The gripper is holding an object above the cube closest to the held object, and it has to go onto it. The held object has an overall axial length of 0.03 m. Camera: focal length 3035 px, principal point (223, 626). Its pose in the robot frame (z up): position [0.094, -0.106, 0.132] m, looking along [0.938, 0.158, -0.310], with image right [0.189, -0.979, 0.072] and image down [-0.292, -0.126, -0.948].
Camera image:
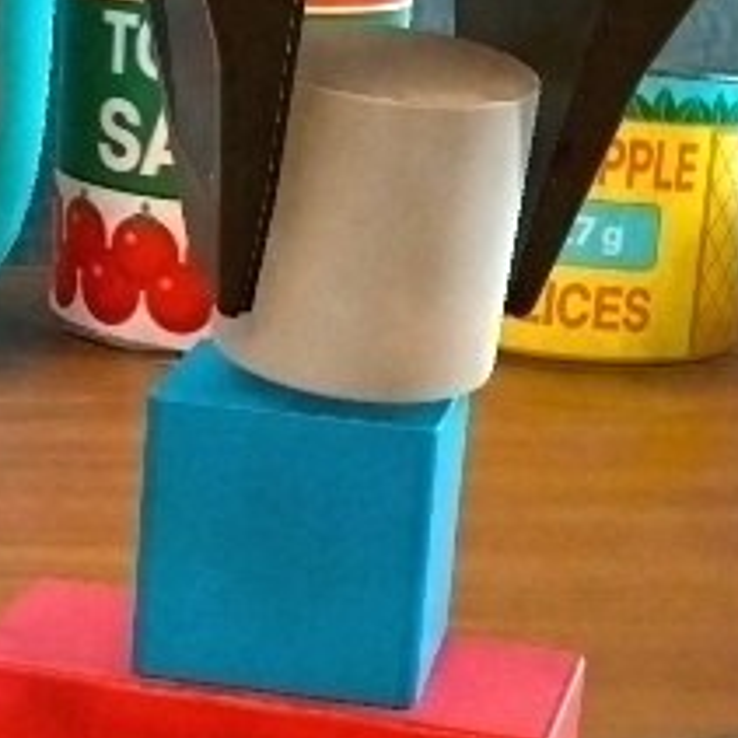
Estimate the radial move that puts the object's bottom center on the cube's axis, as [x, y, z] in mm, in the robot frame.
[-0.9, 3.3, 0.0]

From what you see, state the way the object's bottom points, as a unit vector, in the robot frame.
[0.12, 0.07, -0.99]

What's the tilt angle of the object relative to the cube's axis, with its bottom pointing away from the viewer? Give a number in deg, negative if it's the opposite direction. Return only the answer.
7

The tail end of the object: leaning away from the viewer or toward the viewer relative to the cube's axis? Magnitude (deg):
toward, 7°

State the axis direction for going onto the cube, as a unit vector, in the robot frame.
[0.00, 0.00, -1.00]

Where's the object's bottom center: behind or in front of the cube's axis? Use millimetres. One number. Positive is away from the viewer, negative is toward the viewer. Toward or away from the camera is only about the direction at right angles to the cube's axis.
0

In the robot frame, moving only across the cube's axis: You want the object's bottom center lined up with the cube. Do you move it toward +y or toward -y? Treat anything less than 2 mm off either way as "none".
+y

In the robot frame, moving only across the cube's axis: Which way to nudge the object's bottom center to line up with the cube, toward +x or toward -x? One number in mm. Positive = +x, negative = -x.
-1
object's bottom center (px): (350, 351)
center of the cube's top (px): (314, 379)
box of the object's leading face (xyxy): [210, 300, 491, 405]
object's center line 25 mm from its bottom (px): (386, 109)
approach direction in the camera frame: [-0.07, 0.95, 0.31]
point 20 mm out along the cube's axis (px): (330, 181)
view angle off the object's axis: 70°
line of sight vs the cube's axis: 77°
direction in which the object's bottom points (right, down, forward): [-0.12, 0.90, 0.43]
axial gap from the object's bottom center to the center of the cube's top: 3 mm
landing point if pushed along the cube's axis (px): (348, 381)
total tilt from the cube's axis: 8°
